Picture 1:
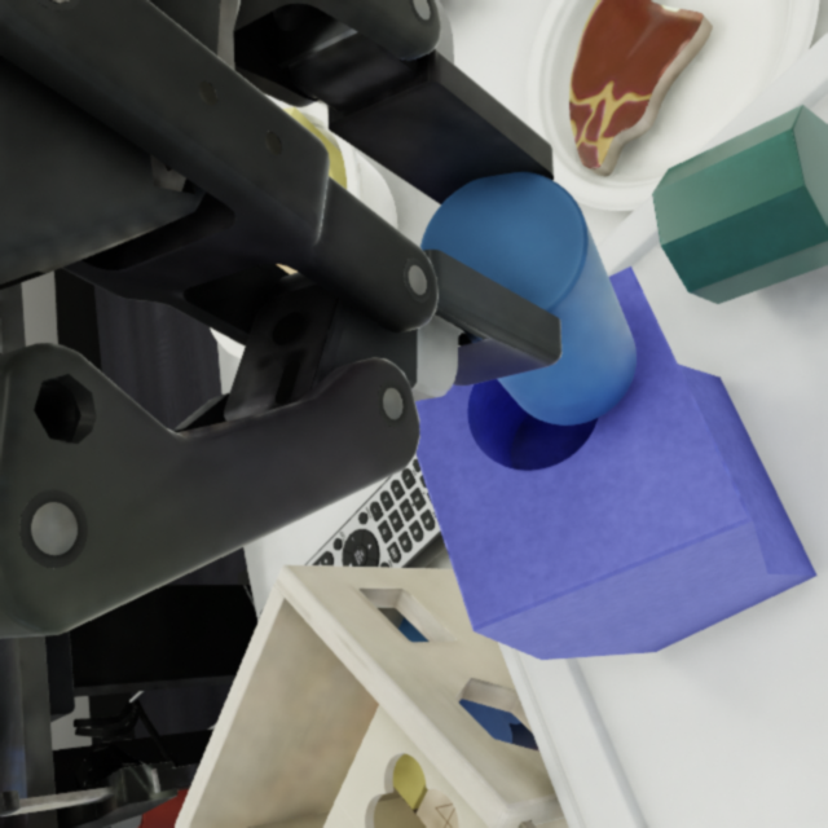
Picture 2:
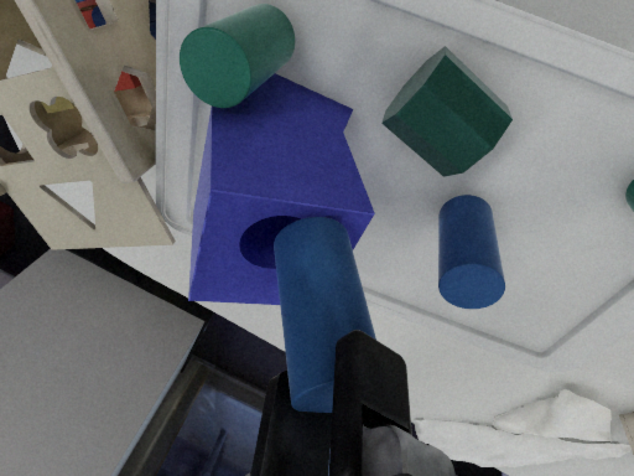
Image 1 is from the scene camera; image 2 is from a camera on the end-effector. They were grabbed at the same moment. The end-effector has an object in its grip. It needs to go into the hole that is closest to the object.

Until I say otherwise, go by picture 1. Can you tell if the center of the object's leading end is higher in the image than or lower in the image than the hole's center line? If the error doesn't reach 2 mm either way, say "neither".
higher
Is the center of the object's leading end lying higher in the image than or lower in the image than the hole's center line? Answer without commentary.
higher
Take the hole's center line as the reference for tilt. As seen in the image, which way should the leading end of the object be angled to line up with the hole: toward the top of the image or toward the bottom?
bottom
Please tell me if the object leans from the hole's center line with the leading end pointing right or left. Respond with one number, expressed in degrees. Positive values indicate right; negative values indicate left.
-2
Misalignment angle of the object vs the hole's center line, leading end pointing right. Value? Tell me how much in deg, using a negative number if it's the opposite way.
-2
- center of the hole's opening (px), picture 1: (532, 404)
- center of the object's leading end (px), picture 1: (569, 362)
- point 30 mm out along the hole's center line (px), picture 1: (493, 354)
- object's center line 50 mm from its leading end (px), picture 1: (515, 271)
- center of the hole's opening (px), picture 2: (279, 244)
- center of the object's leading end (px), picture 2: (311, 241)
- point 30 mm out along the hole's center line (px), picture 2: (288, 309)
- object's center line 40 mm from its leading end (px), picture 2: (329, 336)
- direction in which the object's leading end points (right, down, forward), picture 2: [-0.16, -0.77, 0.62]
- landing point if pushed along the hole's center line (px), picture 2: (310, 238)
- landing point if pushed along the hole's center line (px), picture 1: (571, 365)
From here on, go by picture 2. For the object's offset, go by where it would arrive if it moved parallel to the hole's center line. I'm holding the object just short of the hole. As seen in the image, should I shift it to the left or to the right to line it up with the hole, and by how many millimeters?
To the left, 12.5 mm
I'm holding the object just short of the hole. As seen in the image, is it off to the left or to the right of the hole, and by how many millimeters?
To the right, 12.5 mm
